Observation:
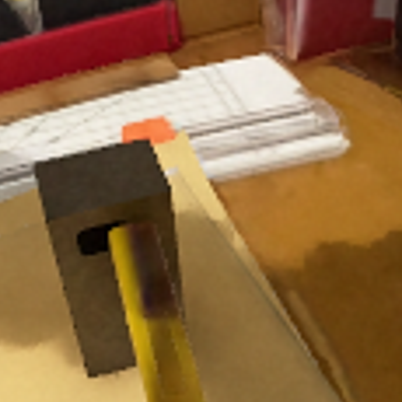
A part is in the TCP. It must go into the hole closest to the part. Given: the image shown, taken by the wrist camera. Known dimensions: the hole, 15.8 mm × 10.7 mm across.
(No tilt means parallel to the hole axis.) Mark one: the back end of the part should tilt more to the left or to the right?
right
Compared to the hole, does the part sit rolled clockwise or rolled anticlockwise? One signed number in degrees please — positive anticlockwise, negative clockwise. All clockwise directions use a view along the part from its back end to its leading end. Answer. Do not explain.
-0.3
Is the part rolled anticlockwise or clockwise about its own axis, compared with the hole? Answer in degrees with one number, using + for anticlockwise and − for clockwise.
-0.3
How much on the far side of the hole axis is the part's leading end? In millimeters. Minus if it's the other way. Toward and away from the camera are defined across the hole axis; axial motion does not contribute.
-0.9
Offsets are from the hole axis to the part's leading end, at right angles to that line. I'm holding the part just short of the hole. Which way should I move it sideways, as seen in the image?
Left.
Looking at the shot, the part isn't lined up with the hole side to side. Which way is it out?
Right
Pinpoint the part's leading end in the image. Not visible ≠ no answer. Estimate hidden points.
(131, 229)
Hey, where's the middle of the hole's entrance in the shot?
(103, 238)
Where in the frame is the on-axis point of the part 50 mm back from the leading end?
(167, 370)
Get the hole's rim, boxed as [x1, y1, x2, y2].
[74, 218, 132, 258]
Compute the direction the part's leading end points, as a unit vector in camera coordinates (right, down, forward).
[-0.21, -0.77, 0.61]
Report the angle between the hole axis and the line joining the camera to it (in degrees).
42.3°
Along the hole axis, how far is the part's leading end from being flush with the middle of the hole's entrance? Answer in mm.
1.2 mm
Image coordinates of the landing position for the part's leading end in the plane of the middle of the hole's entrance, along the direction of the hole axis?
(130, 227)
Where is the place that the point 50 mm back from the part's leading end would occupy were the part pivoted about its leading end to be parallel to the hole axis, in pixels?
(176, 358)
